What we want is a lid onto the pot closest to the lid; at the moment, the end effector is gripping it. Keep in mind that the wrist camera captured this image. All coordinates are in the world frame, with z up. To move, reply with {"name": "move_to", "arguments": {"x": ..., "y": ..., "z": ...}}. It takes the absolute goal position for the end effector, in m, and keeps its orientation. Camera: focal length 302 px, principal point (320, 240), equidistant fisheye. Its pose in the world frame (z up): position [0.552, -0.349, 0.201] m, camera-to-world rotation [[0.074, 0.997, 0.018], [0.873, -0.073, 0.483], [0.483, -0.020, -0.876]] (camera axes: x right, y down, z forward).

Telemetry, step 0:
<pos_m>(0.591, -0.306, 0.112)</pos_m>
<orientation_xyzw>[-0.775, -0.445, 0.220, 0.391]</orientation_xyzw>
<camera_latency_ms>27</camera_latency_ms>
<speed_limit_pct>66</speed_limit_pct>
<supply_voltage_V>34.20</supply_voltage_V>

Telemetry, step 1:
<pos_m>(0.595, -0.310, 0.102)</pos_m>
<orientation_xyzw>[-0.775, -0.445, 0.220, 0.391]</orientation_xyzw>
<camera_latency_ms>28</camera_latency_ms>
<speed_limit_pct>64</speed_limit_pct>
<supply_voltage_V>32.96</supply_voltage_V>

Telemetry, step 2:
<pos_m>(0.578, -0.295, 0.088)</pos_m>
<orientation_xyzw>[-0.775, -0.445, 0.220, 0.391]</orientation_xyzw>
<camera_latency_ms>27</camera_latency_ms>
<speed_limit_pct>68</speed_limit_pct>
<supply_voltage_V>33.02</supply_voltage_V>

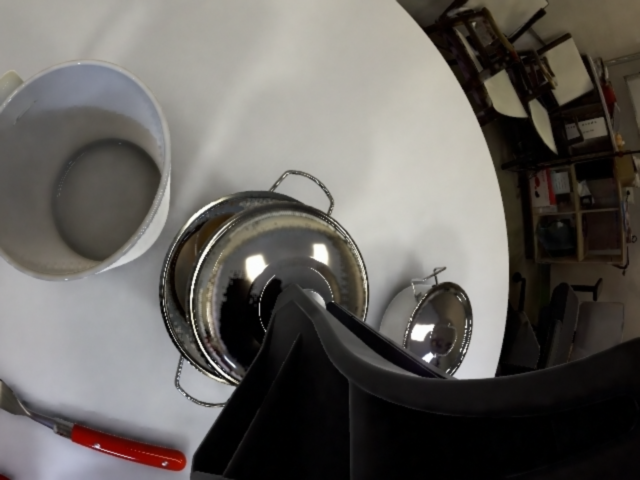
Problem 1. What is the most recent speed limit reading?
68%

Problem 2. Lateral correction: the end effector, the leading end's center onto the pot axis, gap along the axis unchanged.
{"name": "move_to", "arguments": {"x": 0.572, "y": -0.306, "z": 0.088}}

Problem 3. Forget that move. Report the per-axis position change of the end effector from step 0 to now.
(-0.013, 0.011, -0.024)
